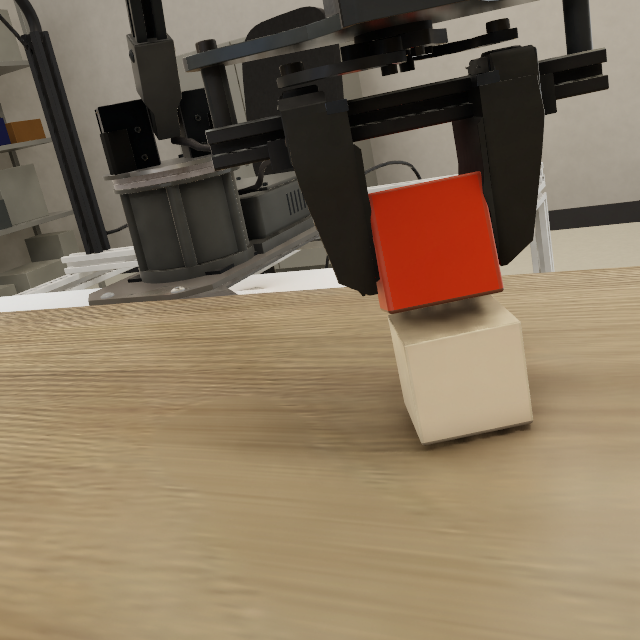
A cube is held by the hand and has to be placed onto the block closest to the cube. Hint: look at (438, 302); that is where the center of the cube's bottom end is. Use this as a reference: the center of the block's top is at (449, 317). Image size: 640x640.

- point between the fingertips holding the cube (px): (430, 270)
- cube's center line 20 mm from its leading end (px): (424, 228)
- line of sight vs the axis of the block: 72°
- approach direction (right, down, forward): [0.20, 0.94, 0.28]
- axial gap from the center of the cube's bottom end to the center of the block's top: 5 mm
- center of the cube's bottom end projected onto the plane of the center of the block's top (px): (441, 318)
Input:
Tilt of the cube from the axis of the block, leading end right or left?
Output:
right
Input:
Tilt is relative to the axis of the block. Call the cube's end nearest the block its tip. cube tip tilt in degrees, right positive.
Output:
2
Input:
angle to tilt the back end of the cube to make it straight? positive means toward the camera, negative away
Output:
+14°
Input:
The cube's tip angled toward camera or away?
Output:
toward
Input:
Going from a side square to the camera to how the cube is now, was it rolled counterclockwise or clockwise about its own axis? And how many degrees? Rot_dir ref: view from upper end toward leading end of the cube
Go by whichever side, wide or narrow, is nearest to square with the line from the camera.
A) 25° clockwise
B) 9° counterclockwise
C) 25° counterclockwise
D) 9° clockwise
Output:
B
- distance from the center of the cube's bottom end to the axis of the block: 2 mm
